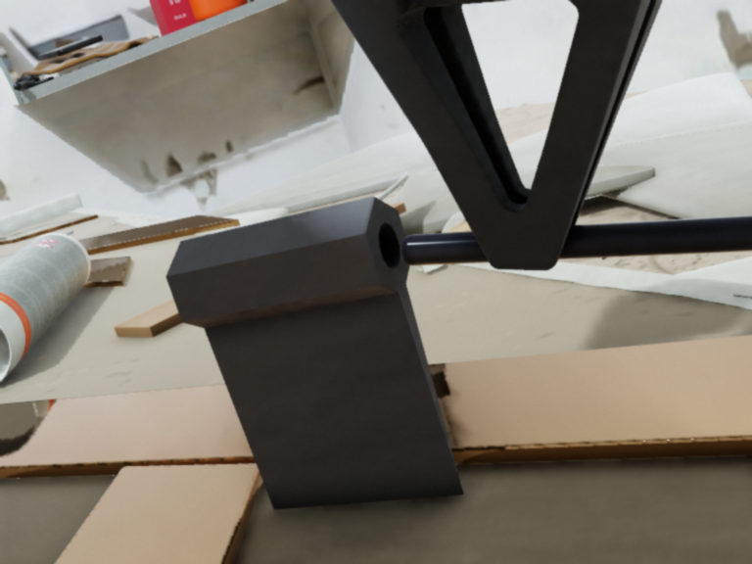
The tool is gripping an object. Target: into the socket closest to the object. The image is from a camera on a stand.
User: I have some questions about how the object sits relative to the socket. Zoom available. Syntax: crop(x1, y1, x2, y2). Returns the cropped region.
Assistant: crop(370, 160, 520, 310)
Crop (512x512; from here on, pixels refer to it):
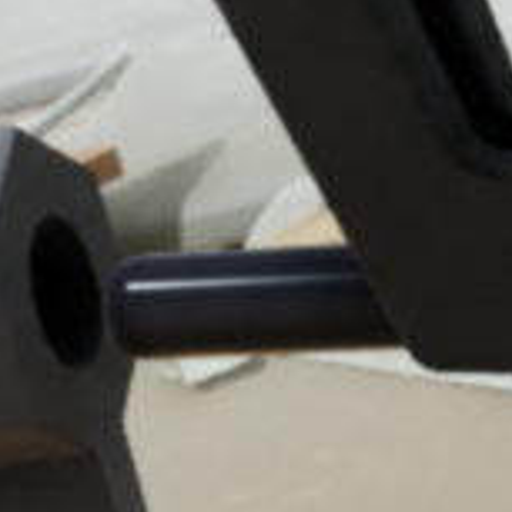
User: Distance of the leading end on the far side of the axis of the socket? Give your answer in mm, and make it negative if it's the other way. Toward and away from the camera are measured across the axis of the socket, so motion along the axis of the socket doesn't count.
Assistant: 0.0
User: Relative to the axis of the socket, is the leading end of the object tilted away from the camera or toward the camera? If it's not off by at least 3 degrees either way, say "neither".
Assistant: neither
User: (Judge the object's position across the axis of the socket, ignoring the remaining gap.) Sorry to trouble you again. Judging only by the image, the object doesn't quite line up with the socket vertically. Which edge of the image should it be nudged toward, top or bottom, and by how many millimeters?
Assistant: Top, 1.9 mm
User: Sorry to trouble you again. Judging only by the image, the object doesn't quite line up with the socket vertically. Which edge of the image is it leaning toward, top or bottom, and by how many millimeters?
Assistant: Bottom, 1.9 mm
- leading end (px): [118, 309]
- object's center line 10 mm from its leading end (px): [252, 302]
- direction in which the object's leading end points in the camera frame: [-0.91, 0.03, 0.41]
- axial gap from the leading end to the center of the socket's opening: 3.7 mm
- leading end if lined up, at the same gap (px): [113, 283]
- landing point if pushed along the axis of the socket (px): [71, 318]
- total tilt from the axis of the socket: 8 degrees
